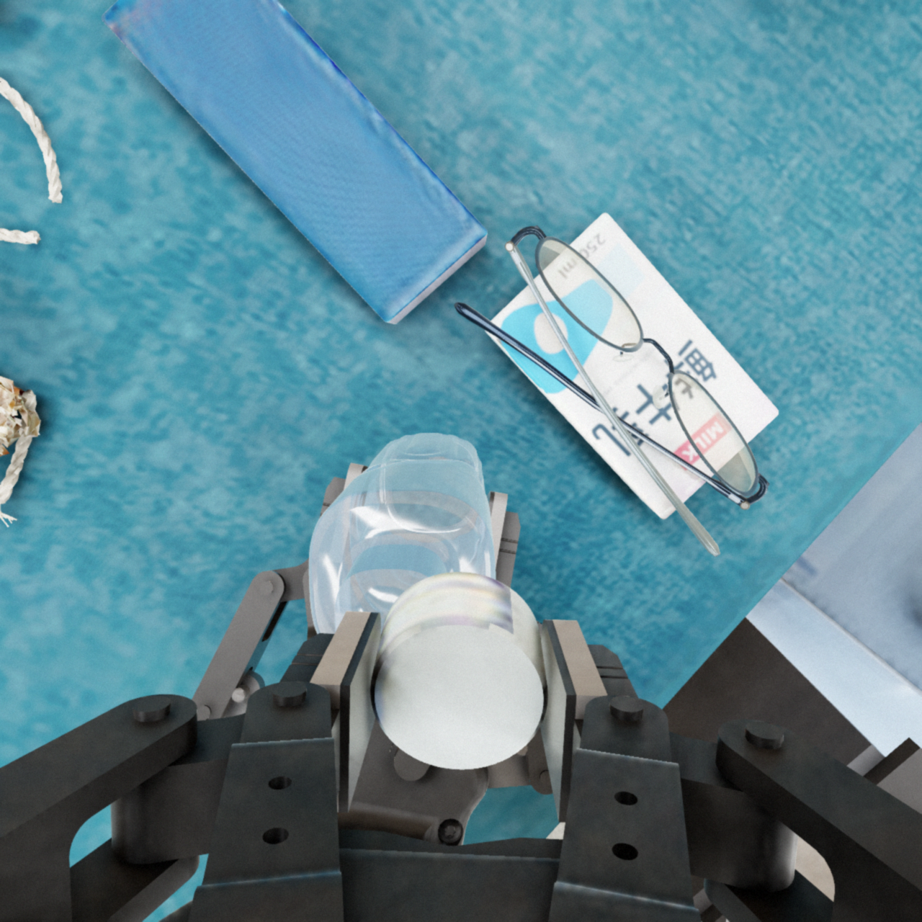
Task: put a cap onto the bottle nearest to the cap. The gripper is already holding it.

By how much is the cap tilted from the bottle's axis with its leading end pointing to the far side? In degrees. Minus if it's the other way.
-11.0

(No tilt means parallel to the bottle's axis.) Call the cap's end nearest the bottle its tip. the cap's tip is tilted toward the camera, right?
yes

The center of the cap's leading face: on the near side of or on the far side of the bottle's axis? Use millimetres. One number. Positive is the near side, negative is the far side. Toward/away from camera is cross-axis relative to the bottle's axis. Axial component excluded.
2.7

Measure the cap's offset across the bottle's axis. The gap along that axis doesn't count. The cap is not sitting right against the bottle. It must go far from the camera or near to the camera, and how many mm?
Far from the camera, by 2.7 mm.

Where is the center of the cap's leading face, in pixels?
(461, 644)

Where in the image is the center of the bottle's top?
(390, 625)

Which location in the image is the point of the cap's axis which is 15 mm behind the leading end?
(459, 689)

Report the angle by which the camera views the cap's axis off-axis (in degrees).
34.1 degrees

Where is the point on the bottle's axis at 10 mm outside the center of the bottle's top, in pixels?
(385, 643)

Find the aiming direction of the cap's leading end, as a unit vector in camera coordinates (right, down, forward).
[0.02, -0.35, 0.94]

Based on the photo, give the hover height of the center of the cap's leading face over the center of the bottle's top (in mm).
11.1 mm

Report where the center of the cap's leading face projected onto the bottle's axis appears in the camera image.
(384, 645)

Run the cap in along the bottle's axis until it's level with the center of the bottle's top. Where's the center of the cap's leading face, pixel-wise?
(461, 624)
